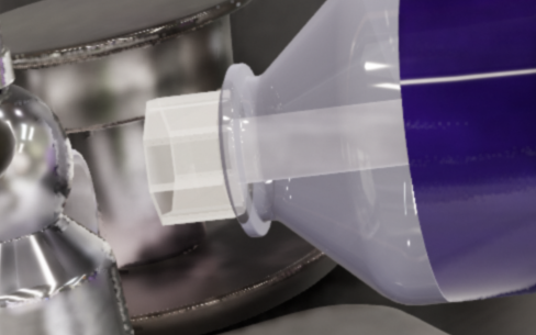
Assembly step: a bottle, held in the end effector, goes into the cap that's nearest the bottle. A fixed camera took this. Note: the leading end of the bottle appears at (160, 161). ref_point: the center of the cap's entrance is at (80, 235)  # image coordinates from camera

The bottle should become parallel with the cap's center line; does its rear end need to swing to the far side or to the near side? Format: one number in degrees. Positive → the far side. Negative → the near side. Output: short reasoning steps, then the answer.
If it were straight, the bottle would be seen about 78° from end-on
It's seen about 76° from end-on
Its rear end leans 78 - 76 = 2° to the near side, so its leading end points to the far side
=> +2
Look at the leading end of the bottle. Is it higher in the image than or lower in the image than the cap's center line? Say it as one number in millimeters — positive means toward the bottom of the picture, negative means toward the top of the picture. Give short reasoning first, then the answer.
Leading end at (160, 161), cap at (80, 235)
Gap along the axis ≈ 10.5 mm
Pushed straight in, it lands at (87, 166)
Its miss has a component of 68.6 px toward the top of the picture
Scale that way ≈ 7.21 px/mm
Offset = 68.6 / 7.21 = 9.5 mm
=> -9.5
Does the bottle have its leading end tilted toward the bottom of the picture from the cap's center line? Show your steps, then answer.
Leading end at (160, 161)
30 mm back along its center line: (372, 137)
If it were straight, that would be at (374, 146)
The difference has a component of 9.8 px toward the top of the picture
At about 7.32 px/mm, that's 9.8 / 7.32 = 1.3 mm
Its rear end leans asin(1.3 / 30) = 2° that way, so its leading end points toward the bottom of the picture
=> yes
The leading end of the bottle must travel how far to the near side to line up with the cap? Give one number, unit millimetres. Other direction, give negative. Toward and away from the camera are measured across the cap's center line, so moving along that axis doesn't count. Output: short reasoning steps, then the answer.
Leading end at (160, 161), cap at (80, 235)
Gap along the axis ≈ 10.5 mm
Pushed straight in, it lands at (87, 166)
Its miss has a component of 11.0 px to the far side
Scale that way ≈ 1.71 px/mm
Offset = 11.0 / 1.71 = 6.4 mm
=> +6.4
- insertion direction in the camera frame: [-0.96, 0.06, 0.27]
